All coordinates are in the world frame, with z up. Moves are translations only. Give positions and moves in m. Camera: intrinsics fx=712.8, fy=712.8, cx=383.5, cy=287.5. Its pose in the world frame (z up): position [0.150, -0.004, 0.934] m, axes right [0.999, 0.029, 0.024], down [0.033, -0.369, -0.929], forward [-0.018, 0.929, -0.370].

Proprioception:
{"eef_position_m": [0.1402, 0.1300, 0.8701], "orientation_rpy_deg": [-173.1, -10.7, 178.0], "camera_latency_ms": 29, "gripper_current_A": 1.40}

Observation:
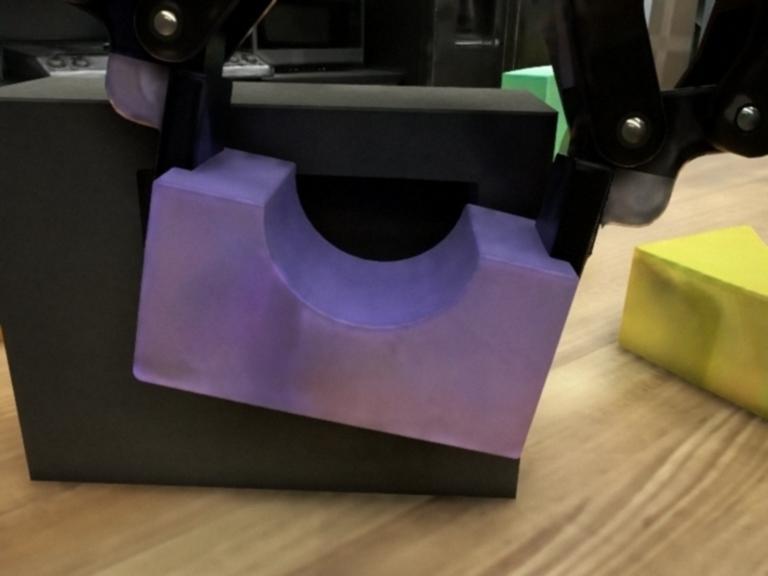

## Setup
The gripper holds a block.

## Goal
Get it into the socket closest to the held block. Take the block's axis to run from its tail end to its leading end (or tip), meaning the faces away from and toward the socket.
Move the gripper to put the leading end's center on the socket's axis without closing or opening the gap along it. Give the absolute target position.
[0.1281, 0.1300, 0.8700]
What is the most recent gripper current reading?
1.40 A
